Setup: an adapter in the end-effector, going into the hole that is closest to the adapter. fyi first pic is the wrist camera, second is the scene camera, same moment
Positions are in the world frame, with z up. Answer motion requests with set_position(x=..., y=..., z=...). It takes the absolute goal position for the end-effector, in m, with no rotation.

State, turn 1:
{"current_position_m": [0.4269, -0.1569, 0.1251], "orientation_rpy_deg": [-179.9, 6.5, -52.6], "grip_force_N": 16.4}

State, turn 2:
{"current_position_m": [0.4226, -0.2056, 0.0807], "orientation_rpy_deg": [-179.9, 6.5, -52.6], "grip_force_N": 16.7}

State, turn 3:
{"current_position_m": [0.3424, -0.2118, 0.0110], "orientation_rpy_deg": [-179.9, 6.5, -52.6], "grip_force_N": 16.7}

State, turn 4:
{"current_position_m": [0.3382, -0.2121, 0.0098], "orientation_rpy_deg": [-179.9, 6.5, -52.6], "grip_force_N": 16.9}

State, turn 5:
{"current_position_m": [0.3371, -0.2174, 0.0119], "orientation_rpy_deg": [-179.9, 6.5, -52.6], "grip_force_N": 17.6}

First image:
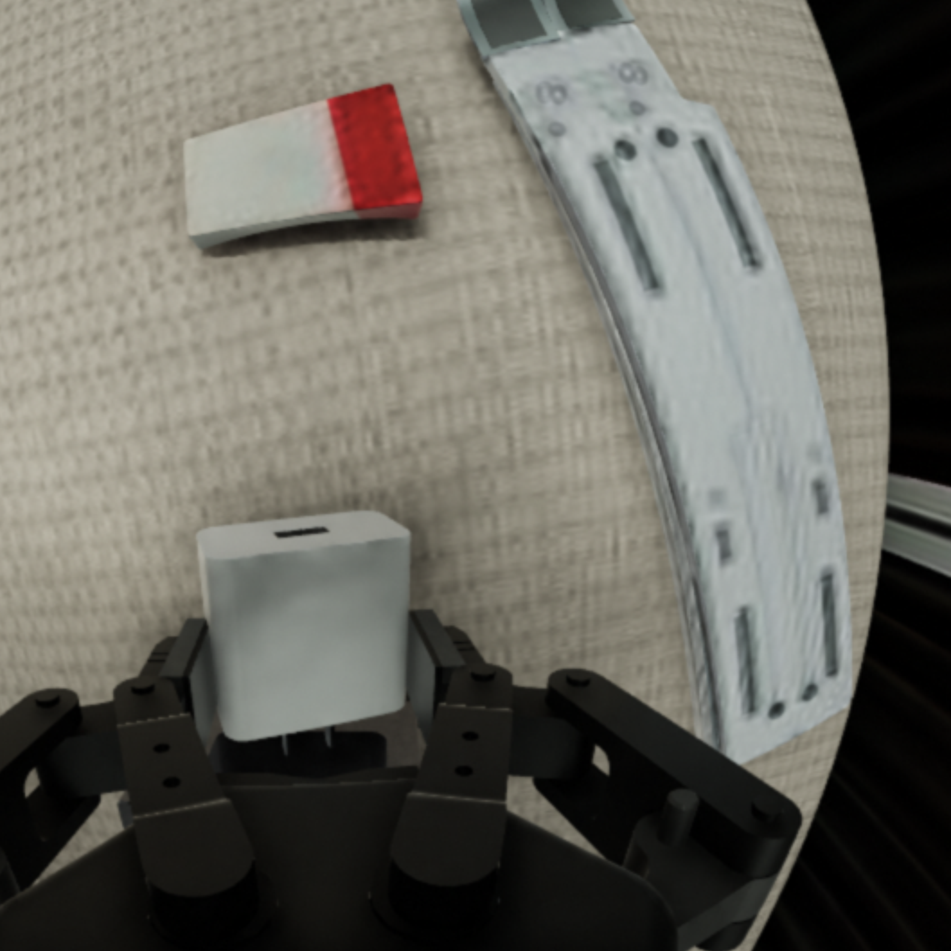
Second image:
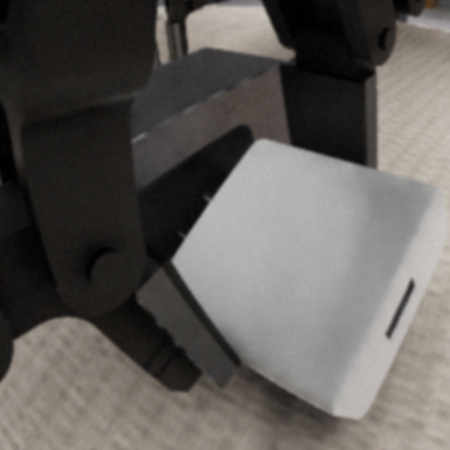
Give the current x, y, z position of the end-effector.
[0.3371, -0.2174, 0.0119]
